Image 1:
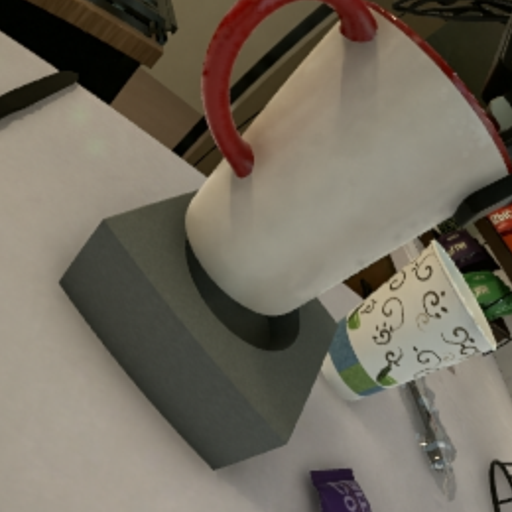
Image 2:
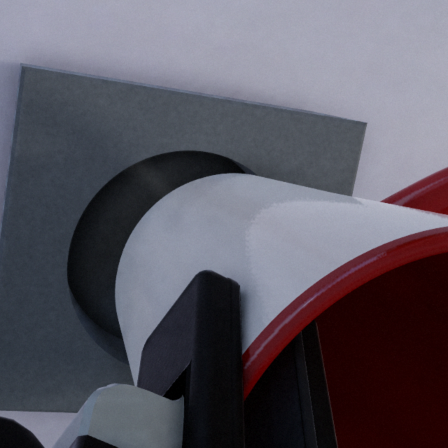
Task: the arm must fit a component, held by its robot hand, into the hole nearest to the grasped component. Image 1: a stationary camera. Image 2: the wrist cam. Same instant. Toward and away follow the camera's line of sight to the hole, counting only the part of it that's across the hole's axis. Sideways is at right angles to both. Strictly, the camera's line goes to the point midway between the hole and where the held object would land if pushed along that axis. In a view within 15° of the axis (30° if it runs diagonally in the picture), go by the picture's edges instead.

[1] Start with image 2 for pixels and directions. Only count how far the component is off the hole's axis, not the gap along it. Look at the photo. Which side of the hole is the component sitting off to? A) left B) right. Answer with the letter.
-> B
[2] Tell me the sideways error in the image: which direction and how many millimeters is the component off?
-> Right, 10 mm
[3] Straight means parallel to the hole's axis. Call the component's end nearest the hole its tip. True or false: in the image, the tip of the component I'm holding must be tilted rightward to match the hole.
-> True
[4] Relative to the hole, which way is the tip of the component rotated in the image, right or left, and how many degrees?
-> Left, 2.1 degrees
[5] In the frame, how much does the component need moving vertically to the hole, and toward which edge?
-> 4 mm, toward the top edge
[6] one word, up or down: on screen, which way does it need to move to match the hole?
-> up
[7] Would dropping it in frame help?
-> No
